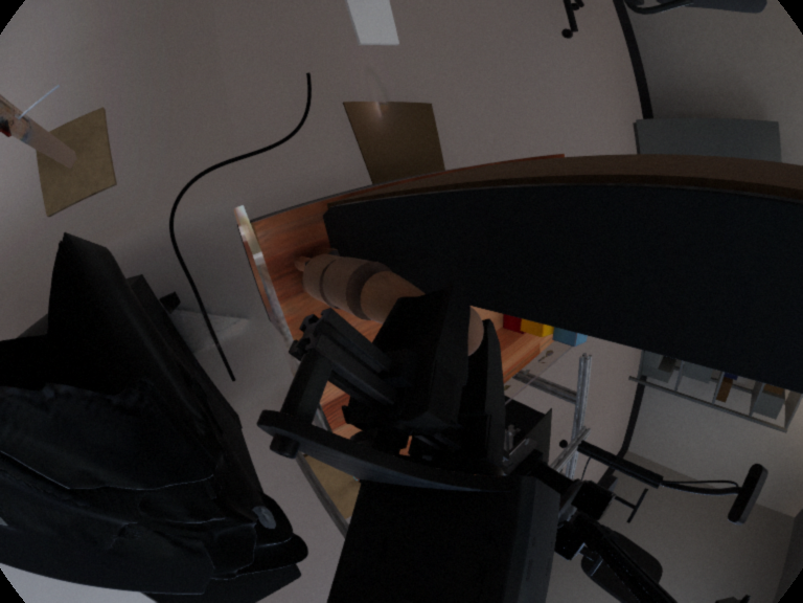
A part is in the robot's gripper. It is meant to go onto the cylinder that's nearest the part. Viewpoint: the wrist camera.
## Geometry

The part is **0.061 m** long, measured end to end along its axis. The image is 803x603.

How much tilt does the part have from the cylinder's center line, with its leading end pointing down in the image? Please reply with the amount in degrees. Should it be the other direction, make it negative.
-4
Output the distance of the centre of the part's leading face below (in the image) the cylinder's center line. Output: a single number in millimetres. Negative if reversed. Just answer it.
1
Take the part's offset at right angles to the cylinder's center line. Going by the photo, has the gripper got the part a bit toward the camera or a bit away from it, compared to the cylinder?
A bit away from the camera, 2 mm.
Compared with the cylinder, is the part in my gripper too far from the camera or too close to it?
It's too far from the camera.
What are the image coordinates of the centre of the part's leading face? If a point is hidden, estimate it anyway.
(383, 296)
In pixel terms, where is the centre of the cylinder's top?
(372, 291)
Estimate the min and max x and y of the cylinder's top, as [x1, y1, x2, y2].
[345, 261, 397, 320]
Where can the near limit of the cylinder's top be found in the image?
(347, 282)
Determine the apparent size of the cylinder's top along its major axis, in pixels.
59
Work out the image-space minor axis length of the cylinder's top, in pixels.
51
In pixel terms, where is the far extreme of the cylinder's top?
(395, 299)
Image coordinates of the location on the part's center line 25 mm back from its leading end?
(413, 310)
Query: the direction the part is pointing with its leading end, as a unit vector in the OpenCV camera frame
[-0.53, -0.25, 0.81]
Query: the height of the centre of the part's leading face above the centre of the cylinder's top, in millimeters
7
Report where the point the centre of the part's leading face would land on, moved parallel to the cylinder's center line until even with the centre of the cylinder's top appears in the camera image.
(376, 294)
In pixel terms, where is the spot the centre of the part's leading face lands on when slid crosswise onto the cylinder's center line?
(379, 293)
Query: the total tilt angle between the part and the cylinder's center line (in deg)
4
